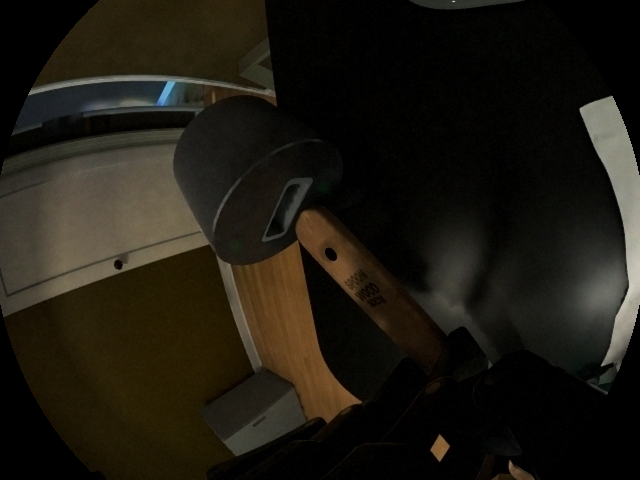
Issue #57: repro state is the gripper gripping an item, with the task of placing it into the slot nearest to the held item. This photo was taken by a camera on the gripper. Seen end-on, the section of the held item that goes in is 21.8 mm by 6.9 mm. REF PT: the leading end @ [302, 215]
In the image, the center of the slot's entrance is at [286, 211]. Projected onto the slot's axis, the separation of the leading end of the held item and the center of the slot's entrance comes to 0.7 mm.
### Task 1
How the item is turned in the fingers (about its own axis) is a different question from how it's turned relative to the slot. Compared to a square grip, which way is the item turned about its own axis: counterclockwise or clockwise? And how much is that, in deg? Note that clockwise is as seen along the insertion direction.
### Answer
13.2° counterclockwise
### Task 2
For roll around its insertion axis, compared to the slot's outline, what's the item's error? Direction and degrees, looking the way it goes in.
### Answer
Counterclockwise 11.5°
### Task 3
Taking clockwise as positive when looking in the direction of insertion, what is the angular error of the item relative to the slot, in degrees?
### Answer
-11.5°
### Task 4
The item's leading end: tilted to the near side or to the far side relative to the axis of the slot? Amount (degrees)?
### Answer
5.7° to the near side
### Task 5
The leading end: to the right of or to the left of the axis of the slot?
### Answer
Right
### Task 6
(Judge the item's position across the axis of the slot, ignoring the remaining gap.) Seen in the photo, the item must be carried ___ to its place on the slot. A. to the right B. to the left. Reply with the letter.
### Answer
B
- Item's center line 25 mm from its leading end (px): [342, 258]
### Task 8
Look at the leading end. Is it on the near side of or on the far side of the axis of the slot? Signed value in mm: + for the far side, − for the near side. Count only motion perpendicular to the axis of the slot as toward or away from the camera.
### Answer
11.4
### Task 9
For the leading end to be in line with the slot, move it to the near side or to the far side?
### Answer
Near side
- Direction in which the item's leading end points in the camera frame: [-0.66, -0.72, 0.21]
